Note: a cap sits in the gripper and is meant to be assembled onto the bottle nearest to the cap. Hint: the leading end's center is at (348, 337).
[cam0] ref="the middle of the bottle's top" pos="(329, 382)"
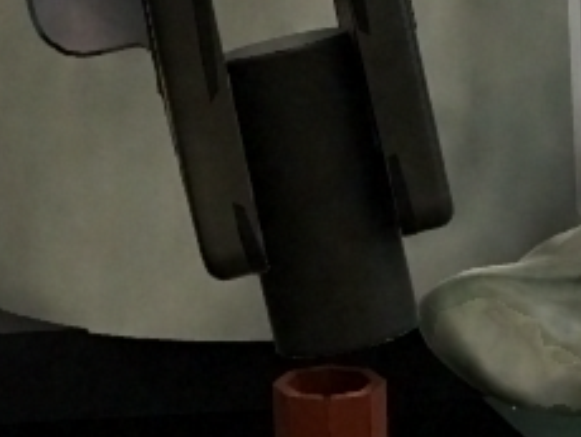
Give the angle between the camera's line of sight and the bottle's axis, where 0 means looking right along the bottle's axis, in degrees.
72 degrees
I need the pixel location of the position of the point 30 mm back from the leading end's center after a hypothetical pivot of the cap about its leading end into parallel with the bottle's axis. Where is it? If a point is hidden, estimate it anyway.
(340, 81)
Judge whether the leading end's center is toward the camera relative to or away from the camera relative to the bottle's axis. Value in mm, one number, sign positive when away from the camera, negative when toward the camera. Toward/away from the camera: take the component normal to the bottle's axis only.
4.7
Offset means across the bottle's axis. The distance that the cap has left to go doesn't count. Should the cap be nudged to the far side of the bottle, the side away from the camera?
No
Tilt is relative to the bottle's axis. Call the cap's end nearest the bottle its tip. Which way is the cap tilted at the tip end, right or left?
Right
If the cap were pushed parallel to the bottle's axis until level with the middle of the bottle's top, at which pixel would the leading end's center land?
(349, 368)
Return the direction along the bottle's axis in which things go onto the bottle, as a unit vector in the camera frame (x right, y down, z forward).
[0.04, 0.97, 0.22]
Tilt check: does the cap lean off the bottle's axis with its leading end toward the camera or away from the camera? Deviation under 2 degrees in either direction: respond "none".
toward
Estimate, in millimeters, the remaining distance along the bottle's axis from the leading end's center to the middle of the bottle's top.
3.8 mm
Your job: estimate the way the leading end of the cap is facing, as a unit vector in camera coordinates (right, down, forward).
[0.22, 0.97, 0.11]
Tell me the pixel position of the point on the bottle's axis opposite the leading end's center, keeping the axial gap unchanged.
(327, 350)
